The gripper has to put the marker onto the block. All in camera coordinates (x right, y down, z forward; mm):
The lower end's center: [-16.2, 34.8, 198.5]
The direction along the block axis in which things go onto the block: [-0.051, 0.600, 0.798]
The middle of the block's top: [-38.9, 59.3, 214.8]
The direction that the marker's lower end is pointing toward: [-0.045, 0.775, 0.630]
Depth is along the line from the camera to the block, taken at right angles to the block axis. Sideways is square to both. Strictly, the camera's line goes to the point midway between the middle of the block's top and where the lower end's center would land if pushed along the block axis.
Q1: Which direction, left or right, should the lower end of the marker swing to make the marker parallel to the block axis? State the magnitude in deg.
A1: right, 2.5 degrees

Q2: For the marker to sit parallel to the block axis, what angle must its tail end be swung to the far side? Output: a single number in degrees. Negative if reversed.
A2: -13.7

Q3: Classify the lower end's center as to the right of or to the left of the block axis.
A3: right

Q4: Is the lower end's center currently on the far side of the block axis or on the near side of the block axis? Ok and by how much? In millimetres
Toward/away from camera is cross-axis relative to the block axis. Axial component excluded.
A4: far side, 5.4 mm
